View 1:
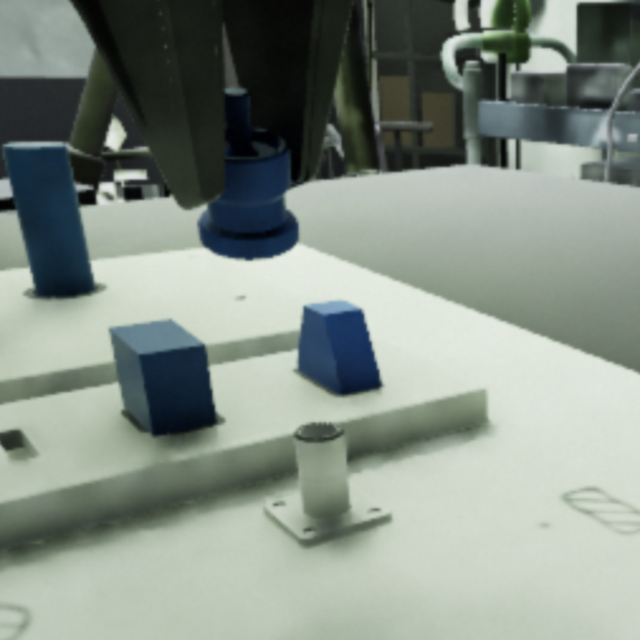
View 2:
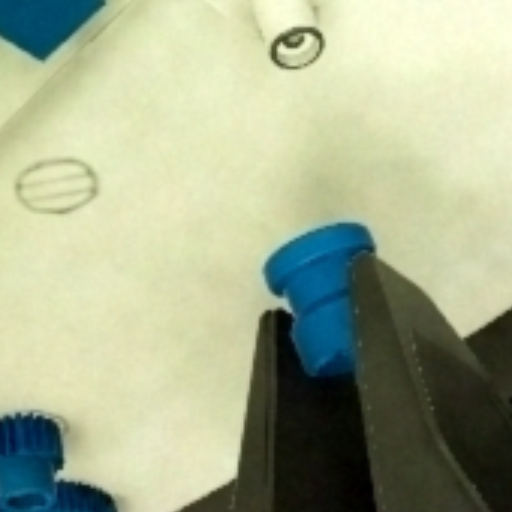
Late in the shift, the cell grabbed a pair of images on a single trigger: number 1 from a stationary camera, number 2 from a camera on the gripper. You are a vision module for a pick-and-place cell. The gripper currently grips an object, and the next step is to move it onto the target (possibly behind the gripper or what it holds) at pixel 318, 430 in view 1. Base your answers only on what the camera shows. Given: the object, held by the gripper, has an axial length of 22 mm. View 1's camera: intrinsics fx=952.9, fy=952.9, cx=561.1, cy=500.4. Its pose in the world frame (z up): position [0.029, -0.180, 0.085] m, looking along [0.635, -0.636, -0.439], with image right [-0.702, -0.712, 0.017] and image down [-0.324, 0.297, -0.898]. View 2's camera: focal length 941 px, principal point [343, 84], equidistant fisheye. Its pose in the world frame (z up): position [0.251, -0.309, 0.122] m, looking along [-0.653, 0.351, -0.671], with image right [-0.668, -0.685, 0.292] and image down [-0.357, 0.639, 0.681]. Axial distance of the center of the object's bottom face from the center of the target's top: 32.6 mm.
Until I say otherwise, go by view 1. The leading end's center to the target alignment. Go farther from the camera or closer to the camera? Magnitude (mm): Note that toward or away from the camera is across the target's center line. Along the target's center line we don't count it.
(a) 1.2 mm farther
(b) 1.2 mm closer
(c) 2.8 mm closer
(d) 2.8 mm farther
a

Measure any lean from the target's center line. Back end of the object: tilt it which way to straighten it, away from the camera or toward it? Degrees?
Away from the camera, 15°

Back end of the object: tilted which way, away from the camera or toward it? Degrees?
Toward the camera, 15°
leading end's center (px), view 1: [250, 239]
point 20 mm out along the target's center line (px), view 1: [307, 315]
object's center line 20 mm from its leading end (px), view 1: [236, 107]
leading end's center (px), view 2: [314, 249]
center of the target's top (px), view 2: [297, 50]
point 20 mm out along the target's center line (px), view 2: [336, 148]
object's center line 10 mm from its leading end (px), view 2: [344, 319]
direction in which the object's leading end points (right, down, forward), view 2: [-0.37, -0.81, 0.45]
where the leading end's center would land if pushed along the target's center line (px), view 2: [254, 74]
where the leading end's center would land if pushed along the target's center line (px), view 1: [274, 436]
